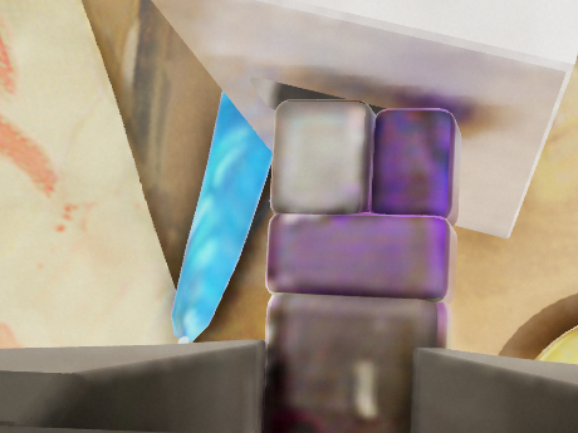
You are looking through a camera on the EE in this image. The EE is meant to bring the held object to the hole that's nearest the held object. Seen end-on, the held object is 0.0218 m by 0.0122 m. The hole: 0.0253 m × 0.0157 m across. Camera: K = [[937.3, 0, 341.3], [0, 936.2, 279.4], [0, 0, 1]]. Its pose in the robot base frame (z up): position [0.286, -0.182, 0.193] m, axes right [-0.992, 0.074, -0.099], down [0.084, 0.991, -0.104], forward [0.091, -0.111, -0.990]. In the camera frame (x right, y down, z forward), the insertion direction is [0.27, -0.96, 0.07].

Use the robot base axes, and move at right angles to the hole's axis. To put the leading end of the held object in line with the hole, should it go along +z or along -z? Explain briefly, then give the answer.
Move right ≈ -2.6 mm, along [-0.93, 0.34, -0.16]
Move farther from the camera ≈ 12.4 mm, along [0.15, -0.05, -0.99]
z: -2.6 × -0.16 + 12.4 × -0.99 = -11.9 mm
Final answer: -z

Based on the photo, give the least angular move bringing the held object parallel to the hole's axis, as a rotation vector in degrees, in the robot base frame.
[2, -1, -13]

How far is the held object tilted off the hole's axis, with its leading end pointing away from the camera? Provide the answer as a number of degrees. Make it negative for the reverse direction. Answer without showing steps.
0

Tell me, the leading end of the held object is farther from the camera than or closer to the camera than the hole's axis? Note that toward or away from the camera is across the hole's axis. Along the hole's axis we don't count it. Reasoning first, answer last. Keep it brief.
Leading end at (368, 108), hole at (345, 114)
Gap along the axis ≈ 1.5 mm
Pushed straight in, it lands at (372, 96)
Its miss has a component of 24.6 px closer to the camera
Scale that way ≈ 1.98 px/mm
Offset = 24.6 / 1.98 = 12.4 mm
Final answer: Closer

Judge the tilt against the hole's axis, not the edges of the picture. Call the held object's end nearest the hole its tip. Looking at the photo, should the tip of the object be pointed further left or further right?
It should be pointed further right.

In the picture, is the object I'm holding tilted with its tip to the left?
Yes

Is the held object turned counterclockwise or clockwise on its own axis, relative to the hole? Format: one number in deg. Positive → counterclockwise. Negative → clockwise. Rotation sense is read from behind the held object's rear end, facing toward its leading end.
+5

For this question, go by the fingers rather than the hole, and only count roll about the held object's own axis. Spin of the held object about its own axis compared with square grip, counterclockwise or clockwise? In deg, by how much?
13 degrees counterclockwise

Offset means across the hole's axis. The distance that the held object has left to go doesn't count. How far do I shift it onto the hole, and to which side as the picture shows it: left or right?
2.6 mm to the left

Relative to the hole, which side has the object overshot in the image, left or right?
Right

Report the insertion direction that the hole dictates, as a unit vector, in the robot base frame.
[-0.34, -0.94, 0.00]

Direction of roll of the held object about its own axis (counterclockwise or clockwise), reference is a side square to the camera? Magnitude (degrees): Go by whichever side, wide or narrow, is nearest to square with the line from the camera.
11 degrees counterclockwise

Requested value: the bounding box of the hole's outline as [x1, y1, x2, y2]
[245, 74, 437, 150]

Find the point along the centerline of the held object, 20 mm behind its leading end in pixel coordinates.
(360, 270)

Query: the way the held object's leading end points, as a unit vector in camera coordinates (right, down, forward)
[0.05, -1.00, 0.06]

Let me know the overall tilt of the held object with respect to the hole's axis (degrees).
13
